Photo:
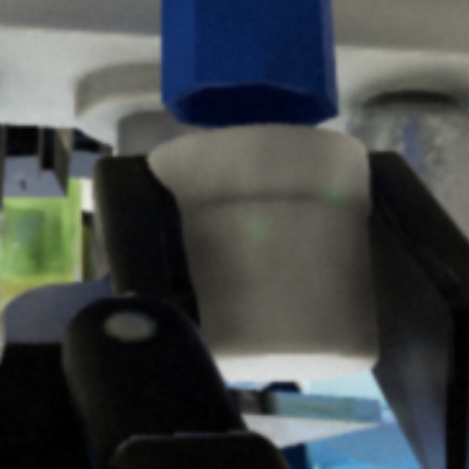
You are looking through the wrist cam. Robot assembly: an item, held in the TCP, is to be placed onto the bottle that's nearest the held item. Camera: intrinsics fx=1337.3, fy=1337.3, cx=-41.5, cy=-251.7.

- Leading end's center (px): (254, 156)
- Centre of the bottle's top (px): (249, 109)
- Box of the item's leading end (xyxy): [146, 122, 365, 185]
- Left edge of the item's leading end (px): (146, 161)
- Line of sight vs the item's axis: 74°
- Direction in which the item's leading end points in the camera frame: [0.00, -0.84, 0.54]
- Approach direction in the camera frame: [0.08, -0.84, 0.54]
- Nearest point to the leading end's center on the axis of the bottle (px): (251, 140)
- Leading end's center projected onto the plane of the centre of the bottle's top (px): (253, 125)

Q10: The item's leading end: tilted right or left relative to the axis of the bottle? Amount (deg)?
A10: Left, 4°

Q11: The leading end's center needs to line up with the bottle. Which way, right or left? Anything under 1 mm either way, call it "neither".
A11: neither

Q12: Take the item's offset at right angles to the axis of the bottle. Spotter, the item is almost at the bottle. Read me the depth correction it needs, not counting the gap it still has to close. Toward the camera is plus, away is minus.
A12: +5.9 mm

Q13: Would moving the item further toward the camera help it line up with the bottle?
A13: Yes

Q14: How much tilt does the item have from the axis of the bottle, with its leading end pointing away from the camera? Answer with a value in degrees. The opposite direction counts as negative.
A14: -1
